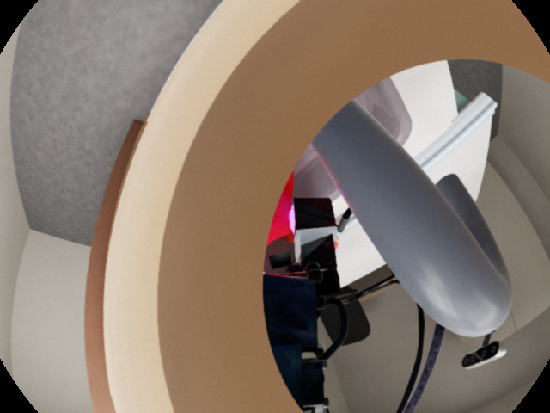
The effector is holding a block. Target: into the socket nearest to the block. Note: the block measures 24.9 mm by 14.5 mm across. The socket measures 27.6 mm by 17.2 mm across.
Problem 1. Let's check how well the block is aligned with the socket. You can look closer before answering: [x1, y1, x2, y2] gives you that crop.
[230, 190, 330, 290]
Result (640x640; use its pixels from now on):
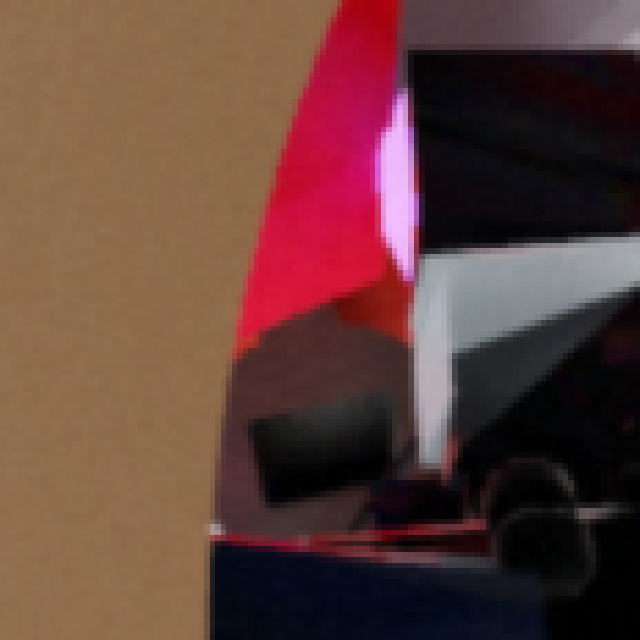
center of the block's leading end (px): (282, 271)
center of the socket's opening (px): (330, 446)
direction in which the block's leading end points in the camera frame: [0.03, 0.57, 0.82]
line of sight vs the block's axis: 28.2 degrees
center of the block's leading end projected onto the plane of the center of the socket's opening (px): (303, 447)
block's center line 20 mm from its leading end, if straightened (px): (273, 195)
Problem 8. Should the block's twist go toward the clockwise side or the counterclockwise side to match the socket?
clockwise
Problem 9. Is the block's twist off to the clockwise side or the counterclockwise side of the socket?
counterclockwise
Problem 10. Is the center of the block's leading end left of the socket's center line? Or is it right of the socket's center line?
left
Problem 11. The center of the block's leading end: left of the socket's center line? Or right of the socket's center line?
left
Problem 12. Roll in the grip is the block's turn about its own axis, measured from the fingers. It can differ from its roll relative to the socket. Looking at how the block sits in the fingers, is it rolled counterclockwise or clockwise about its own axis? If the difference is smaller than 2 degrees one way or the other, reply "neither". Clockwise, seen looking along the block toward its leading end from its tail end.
counterclockwise
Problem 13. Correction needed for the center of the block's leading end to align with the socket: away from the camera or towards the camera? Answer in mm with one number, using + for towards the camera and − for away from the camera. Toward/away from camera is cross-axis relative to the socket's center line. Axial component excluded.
0
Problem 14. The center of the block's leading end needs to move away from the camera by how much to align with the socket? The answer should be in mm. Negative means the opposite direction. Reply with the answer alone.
0
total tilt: 1.3 degrees
